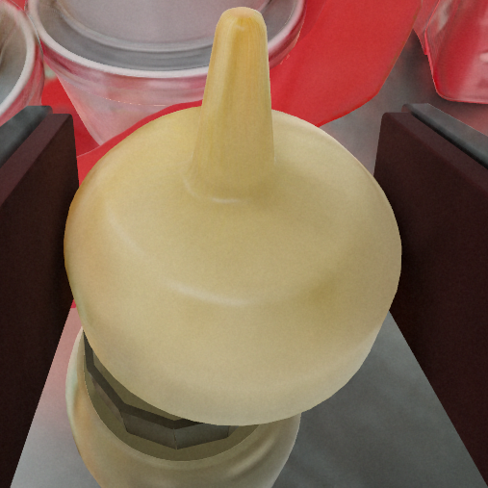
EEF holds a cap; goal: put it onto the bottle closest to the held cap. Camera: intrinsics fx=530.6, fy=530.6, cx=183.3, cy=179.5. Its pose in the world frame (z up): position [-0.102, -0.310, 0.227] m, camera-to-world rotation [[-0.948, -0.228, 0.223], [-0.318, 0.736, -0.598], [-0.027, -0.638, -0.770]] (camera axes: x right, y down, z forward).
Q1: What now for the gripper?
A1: Swing the cap's top 5.0 deg to the near side, pivoting on its leading end. Move the cap 7 mm left and 4 mm to the far side. Then slide it straight on.
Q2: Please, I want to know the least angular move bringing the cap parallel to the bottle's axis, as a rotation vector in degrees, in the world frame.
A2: [-5, -1, 0]
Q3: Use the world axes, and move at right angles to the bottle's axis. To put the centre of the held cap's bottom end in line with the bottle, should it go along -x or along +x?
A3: +x
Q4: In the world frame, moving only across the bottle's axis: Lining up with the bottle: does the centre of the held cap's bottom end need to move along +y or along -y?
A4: -y
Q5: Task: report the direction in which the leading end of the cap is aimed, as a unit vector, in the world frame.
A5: [-0.02, 0.08, -1.00]
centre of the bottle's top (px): (180, 322)
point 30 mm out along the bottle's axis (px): (173, 230)
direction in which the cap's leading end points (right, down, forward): [0.02, 0.70, 0.71]
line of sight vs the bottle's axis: 24.7 deg
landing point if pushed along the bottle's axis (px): (221, 343)
